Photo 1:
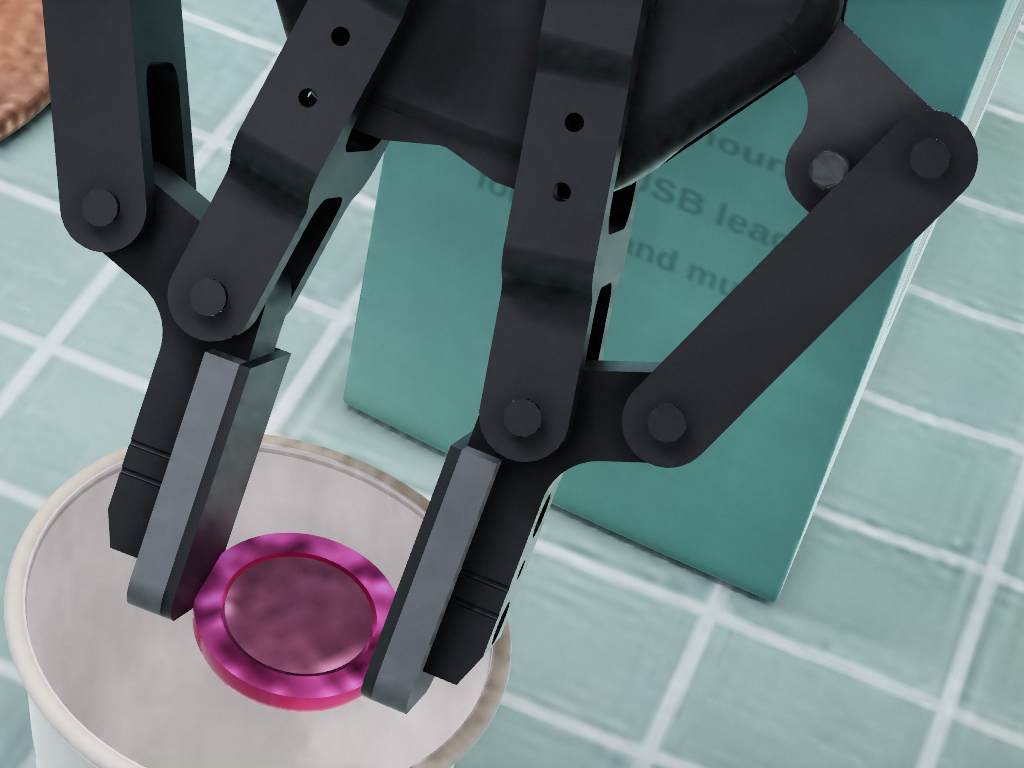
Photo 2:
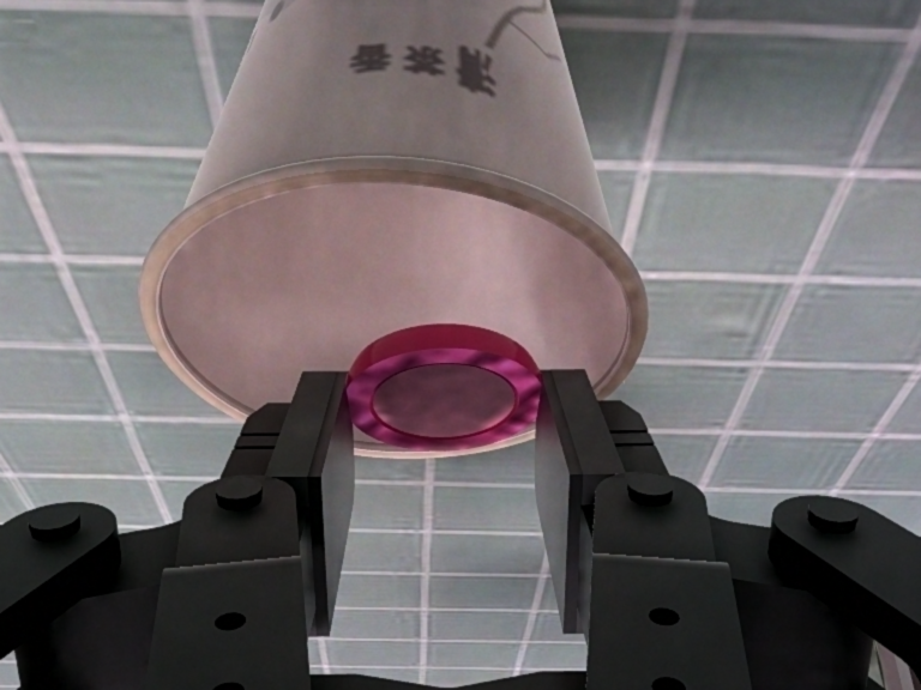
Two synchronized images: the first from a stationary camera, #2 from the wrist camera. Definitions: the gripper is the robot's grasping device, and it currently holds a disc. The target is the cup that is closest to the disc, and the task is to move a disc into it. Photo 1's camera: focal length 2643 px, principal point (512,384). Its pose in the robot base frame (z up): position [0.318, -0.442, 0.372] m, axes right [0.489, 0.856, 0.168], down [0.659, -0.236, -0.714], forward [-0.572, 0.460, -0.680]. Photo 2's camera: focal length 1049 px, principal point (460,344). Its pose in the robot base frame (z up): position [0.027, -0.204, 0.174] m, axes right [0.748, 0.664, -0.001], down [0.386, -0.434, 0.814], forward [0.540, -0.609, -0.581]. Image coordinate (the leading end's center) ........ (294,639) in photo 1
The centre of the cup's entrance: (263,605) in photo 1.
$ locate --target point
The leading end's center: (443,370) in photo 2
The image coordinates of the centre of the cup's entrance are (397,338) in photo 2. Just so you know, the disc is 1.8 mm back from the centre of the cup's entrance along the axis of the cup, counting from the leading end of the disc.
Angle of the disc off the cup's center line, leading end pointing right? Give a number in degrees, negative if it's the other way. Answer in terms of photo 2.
-1

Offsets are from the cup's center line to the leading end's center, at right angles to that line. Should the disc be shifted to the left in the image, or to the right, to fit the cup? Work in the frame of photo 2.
It should be shifted to the left.

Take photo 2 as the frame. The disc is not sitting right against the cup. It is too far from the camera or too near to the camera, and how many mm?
Too far from the camera, by 5.3 mm.
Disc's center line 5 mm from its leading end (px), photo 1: (298,617)
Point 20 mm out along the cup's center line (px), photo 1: (278,510)
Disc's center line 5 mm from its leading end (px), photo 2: (444,398)
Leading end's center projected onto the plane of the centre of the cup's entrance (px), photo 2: (444,360)
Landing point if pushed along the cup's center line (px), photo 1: (292,648)

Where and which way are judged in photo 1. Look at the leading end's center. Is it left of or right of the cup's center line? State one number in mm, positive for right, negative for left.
5.2
